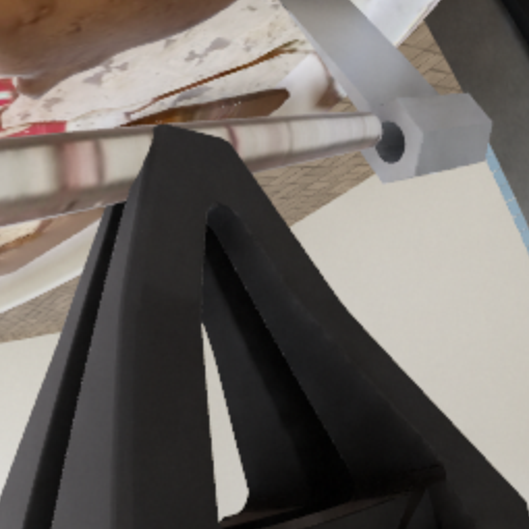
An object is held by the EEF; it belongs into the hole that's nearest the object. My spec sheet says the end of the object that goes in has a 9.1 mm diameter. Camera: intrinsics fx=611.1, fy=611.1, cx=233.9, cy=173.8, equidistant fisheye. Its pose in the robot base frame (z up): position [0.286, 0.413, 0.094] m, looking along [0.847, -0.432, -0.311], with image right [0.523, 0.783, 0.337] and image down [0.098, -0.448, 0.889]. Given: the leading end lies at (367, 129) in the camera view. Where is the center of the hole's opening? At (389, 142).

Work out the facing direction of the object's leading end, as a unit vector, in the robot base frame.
[0.95, 0.29, -0.10]

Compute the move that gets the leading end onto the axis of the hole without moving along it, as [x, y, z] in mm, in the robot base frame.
[-0.2, 0.4, 4.1]

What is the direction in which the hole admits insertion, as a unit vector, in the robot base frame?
[0.87, 0.49, 0.00]

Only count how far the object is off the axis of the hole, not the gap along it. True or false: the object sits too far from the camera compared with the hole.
True

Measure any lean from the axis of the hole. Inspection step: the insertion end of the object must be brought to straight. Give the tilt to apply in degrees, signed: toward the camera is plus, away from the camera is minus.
13.6°

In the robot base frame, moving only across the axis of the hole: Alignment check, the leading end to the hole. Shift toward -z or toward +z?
+z

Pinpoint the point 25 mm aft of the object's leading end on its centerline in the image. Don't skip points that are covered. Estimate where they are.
(302, 138)

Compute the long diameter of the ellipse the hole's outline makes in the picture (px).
43

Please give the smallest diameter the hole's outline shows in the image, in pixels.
30

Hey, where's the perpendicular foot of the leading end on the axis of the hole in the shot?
(375, 144)

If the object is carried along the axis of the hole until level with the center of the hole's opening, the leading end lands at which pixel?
(381, 127)
